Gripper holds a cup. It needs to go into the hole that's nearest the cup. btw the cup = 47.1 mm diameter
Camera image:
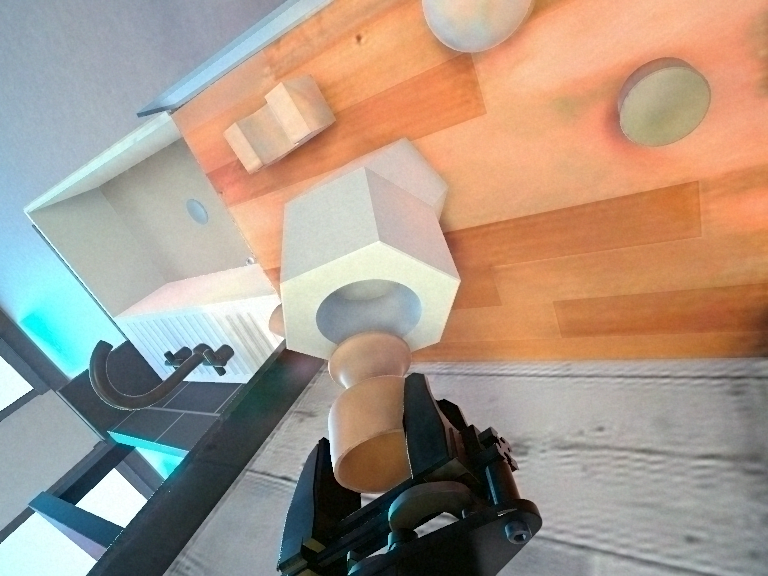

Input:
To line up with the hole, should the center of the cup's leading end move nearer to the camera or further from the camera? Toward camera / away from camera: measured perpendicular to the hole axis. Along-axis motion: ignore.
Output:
Nearer
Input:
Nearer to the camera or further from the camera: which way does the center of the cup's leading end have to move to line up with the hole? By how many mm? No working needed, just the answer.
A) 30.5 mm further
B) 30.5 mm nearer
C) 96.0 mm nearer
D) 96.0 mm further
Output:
B
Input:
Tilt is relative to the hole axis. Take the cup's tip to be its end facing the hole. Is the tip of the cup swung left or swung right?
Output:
It's swung left.
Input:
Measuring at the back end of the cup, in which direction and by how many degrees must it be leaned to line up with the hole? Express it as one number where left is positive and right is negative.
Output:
+3°
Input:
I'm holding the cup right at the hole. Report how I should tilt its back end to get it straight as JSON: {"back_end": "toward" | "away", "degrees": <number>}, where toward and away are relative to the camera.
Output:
{"back_end": "away", "degrees": 9}
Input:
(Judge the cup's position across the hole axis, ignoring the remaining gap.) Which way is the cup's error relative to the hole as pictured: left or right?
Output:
Left
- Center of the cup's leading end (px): [370, 361]
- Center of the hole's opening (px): [369, 317]
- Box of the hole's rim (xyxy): [315, 279, 421, 348]
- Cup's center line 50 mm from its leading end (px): [389, 451]
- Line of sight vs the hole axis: 50°
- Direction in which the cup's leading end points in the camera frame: [-0.18, -0.58, 0.79]
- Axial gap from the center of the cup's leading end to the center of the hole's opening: 3.9 mm
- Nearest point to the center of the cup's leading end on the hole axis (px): [370, 323]
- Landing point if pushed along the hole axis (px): [369, 355]
